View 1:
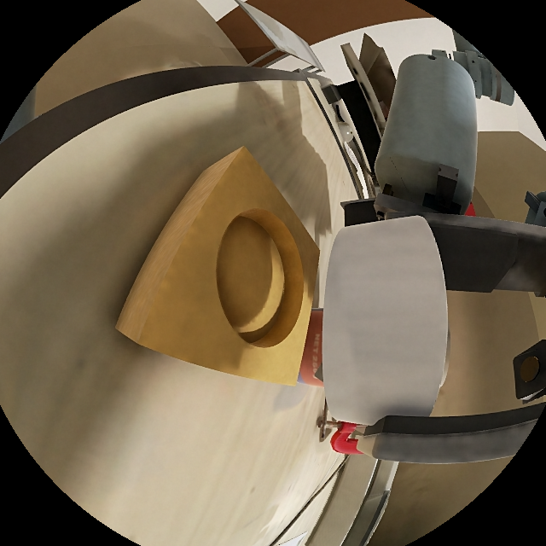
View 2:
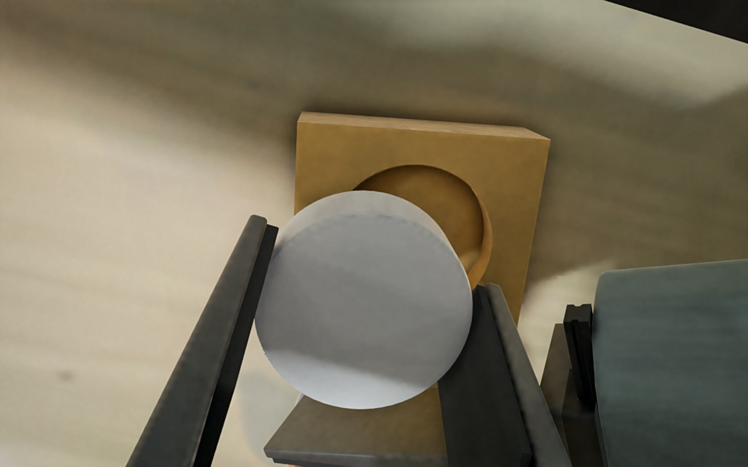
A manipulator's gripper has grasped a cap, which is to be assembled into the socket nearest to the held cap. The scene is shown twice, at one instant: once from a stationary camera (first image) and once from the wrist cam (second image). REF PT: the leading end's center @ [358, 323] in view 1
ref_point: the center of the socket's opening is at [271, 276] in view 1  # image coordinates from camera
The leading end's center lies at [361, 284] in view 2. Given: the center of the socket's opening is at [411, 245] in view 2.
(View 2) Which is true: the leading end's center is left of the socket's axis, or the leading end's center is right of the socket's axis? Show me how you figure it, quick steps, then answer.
Leading end at [361, 284], socket at [411, 245]
Gap along the axis ≈ 35.0 mm
Pushed straight in, it lands at [356, 241]
Its miss has a component of 52.1 px left
Scale that way ≈ 3.03 px/mm
Offset = 52.1 / 3.03 = 17.2 mm
Final answer: Left
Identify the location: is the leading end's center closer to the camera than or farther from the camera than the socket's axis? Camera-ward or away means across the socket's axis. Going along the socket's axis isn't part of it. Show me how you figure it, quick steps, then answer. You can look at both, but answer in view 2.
View 2: leading end at [361, 284], socket at [411, 245]
View 1: leading end at [358, 323], socket at [271, 276]
Let g be the gap along the axis, d the offset away from view 2's camera, and s the offset to the right in view 2
s ≈ -17.2 mm
In view 2 it looks 5.1 mm out along the axis: 0.36 g + 0.92 d + 0.12 s = 5.1
In view 1 it looks 22.4 mm out along the axis: 0.81 g + 0.57 d + 0.15 s = 22.4
Solving: g = 35.0 mm, d = -5.9 mm
Final answer: Closer
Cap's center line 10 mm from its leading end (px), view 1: [393, 323]
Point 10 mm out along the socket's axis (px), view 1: [293, 274]
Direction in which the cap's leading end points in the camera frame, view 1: [-0.81, 0.09, 0.58]
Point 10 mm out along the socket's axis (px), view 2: [415, 256]
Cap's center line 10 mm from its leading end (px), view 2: [363, 300]
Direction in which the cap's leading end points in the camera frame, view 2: [-0.06, -0.32, 0.95]
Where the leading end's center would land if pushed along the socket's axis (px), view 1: [258, 320]
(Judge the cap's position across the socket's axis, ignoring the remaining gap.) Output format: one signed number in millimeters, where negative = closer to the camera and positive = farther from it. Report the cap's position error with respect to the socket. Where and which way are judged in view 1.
-8.3
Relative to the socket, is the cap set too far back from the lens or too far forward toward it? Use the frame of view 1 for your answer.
Too far forward toward the lens, 8.3 mm.
